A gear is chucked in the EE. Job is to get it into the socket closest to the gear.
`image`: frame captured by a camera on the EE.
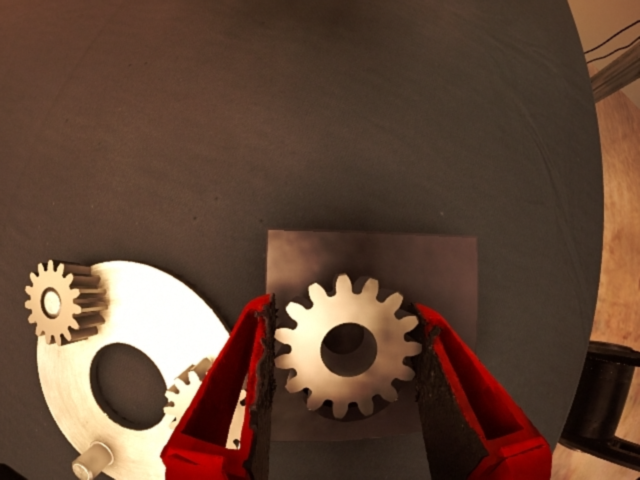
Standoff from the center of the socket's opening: 13.9 mm
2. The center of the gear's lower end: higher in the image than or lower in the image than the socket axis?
Higher
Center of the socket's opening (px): (352, 371)
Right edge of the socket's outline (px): (406, 366)
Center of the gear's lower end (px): (342, 333)
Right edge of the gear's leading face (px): (401, 332)
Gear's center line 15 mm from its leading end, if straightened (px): (351, 341)
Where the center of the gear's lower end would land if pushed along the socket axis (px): (336, 328)
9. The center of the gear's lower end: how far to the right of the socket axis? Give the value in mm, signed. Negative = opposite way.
-6.5
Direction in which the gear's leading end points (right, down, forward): [0.01, 0.11, 0.99]
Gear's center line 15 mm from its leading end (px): (346, 342)
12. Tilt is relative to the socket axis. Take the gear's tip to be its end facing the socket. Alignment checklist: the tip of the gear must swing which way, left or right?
left
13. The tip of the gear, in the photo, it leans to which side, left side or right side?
right
